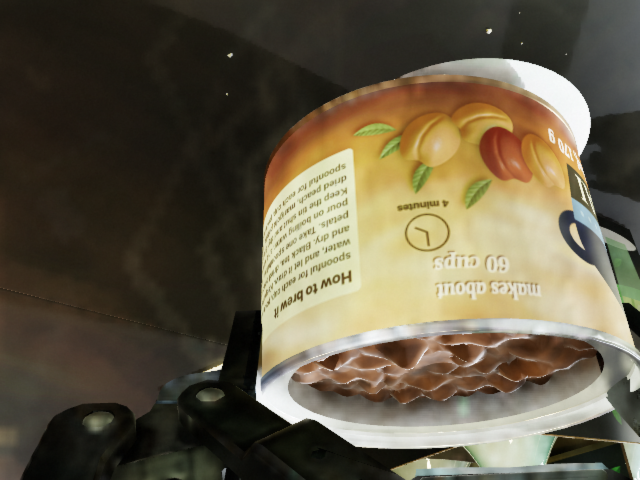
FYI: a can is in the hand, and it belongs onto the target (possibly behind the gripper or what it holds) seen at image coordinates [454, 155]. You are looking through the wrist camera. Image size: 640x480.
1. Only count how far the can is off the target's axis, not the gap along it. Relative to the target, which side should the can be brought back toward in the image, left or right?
Right
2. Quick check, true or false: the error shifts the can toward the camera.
False
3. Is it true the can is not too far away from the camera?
No
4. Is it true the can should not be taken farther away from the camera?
Yes
